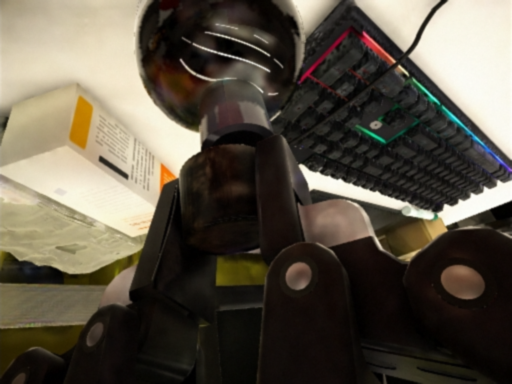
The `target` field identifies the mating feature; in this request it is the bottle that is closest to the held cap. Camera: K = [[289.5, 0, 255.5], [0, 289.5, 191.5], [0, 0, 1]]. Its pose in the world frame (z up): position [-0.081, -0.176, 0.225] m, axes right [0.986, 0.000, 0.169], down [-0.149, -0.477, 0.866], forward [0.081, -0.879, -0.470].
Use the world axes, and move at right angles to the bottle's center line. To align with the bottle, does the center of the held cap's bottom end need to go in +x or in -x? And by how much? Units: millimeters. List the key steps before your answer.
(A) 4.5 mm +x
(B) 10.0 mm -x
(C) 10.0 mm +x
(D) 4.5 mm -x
Move right ≈ 4.6 mm, along [1.00, 0.02, 0.00]
Move away from the camera ≈ -2.6 mm, along [0.02, -1.00, 0.00]
x: 4.6 × 1.0 + -2.6 × 0.02 = 4.5 mm
=> A

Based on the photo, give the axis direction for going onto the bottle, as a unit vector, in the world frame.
[0.00, 0.00, -1.00]

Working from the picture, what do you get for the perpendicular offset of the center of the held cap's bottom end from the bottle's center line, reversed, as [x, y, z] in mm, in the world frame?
[4.6, 2.7, 0.0]

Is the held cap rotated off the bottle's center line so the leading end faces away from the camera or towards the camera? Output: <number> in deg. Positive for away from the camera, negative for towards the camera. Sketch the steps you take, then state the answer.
If it were straight, the held cap would be seen about 57° from end-on
It's seen about 57° from end-on
Its tail end leans 57 - 57 = 0°
=> 0

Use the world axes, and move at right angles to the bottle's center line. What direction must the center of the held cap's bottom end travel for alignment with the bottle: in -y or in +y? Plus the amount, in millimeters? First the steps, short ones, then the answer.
Move right ≈ 4.6 mm, along [1.00, 0.02, 0.00]
Move away from the camera ≈ -2.6 mm, along [0.02, -1.00, 0.00]
y: 4.6 × 0.02 + -2.6 × -1.0 = 2.7 mm
=> +y, 2.7 mm

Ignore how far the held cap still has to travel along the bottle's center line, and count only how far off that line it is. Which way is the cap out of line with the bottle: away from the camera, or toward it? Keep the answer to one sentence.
It is out of line away from the camera.

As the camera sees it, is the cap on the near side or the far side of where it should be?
the far side
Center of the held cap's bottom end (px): (226, 173)
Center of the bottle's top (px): (238, 149)
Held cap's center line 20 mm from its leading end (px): (236, 238)
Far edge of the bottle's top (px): (241, 170)
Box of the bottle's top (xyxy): [200, 123, 276, 170]
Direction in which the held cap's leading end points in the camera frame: [-0.17, -0.86, 0.48]
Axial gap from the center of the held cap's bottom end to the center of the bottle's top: 5.9 mm
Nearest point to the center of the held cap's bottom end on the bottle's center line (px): (241, 166)
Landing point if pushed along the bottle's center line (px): (224, 157)
